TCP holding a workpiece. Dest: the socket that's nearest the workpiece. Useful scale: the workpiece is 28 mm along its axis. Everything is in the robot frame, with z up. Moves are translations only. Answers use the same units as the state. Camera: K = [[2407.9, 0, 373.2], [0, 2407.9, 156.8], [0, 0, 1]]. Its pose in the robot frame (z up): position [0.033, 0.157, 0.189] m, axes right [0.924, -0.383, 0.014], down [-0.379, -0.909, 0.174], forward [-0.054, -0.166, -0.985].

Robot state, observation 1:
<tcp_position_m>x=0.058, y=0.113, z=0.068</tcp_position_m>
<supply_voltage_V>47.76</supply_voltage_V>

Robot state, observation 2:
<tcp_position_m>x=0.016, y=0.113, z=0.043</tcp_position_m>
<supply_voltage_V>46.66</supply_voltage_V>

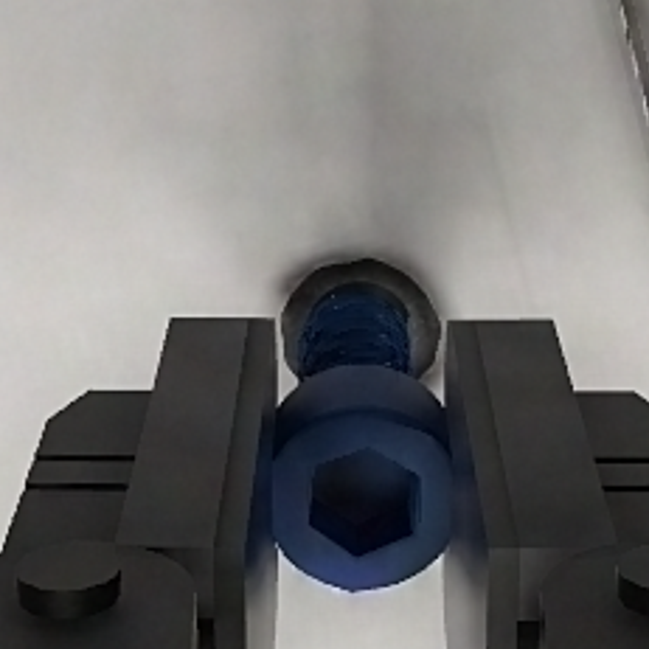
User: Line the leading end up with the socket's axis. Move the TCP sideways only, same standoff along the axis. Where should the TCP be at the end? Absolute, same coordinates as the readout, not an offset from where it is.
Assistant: x=0.016, y=0.113, z=0.043
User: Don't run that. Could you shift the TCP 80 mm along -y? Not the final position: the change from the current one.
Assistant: x=0.000, y=-0.080, z=0.000
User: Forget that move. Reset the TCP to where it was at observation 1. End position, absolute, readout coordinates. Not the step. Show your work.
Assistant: Now at x=0.016, y=0.113, z=0.043
Move by x=0.042, y=0.000, z=0.025
x: 0.016 + 0.042 = 0.058
y: 0.113 + 0.000 = 0.113
z: 0.043 + 0.025 = 0.068
Answer: x=0.058, y=0.113, z=0.068
